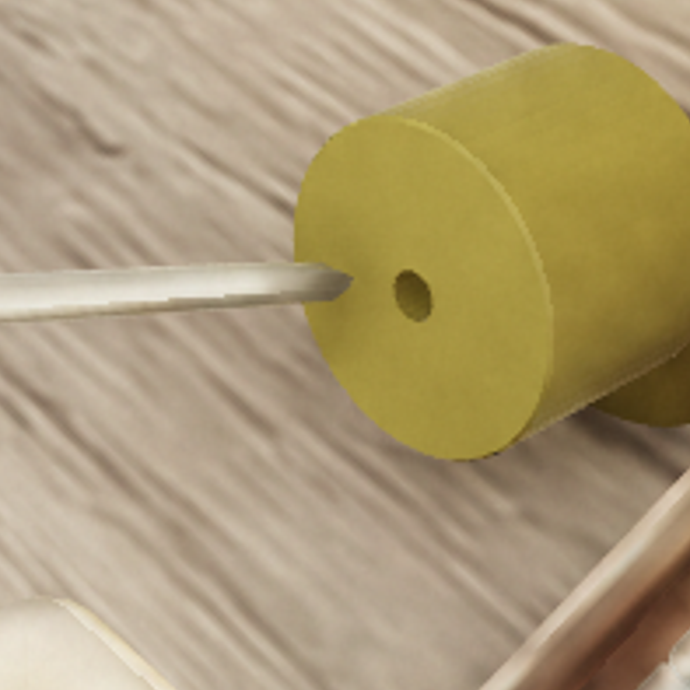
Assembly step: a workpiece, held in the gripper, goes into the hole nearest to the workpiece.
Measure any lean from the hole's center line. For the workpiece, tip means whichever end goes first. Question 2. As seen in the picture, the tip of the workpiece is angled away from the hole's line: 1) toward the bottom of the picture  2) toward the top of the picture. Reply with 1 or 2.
1

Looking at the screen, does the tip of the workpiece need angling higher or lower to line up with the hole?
Higher

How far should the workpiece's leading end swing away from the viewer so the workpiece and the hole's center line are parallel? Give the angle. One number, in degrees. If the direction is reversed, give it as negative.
-11

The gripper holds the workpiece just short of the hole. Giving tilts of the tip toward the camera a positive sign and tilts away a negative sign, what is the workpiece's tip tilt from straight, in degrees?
-11°

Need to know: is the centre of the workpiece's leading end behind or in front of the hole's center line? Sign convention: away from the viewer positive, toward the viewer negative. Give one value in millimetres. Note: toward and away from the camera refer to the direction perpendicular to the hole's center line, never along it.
7.9

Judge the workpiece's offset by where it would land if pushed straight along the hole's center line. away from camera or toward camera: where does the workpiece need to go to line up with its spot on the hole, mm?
toward camera, 7.9 mm

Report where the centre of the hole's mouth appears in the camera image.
[413, 296]

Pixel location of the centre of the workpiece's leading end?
[349, 279]

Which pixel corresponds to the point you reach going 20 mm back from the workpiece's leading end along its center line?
[228, 286]

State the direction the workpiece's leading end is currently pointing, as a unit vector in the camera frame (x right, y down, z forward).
[0.72, -0.17, 0.67]

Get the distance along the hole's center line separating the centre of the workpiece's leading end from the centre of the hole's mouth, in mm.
1.2

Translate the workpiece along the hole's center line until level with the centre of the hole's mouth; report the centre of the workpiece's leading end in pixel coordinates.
[356, 276]
